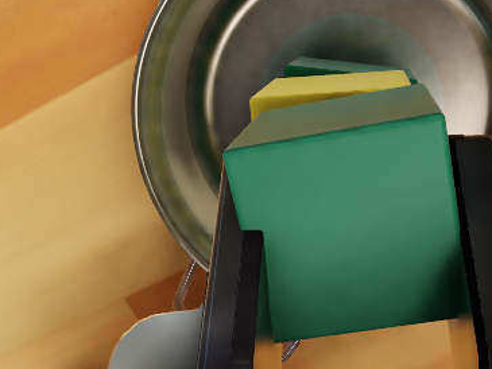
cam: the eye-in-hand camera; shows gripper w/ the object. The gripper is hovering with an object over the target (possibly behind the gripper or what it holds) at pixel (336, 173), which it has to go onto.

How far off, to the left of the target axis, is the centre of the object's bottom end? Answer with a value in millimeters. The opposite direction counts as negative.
-3.4
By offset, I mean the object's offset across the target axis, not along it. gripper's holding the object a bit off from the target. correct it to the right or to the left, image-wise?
to the left
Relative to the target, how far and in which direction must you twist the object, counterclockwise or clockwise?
Twist it 6° clockwise.
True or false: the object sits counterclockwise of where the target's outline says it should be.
True.
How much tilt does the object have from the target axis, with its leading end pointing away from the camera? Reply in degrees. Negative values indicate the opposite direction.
-1
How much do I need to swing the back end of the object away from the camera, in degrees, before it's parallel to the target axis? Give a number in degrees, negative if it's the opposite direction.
-1
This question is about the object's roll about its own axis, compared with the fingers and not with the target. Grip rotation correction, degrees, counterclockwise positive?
-7°
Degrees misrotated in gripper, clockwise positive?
-7°
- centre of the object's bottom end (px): (355, 177)
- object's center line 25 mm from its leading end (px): (351, 226)
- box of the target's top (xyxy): [247, 86, 420, 251]
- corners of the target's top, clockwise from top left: (247, 97), (415, 86), (420, 244), (265, 251)
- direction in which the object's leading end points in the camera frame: [0.05, -0.31, 0.95]
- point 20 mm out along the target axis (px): (330, 207)
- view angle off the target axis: 15°
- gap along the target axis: 1.2 mm
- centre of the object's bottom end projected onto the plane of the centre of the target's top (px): (355, 175)
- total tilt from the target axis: 1°
